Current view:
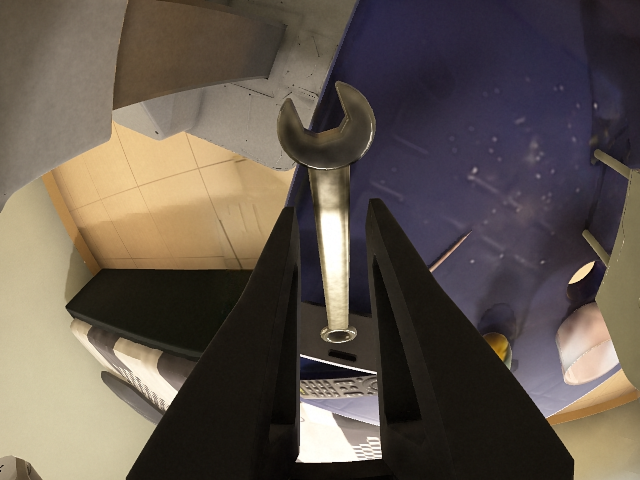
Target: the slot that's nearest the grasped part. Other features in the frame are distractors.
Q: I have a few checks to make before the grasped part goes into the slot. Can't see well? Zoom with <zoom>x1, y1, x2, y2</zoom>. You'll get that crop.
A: <zoom>260, 250, 380, 370</zoom>
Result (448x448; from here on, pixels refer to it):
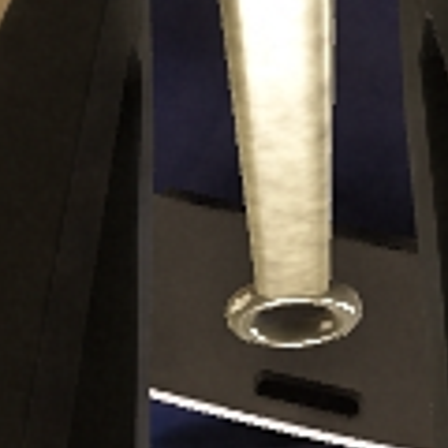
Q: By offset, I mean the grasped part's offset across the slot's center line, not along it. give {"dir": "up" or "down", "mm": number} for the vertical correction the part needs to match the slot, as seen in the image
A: {"dir": "down", "mm": 4.8}
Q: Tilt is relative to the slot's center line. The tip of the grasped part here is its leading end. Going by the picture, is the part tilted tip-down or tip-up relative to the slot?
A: tip-down
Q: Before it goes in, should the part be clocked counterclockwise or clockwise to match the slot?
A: clockwise
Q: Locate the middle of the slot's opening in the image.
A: (307, 393)
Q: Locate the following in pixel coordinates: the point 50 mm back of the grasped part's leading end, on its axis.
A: (285, 143)
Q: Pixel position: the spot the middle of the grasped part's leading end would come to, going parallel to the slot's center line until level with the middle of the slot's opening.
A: (295, 365)
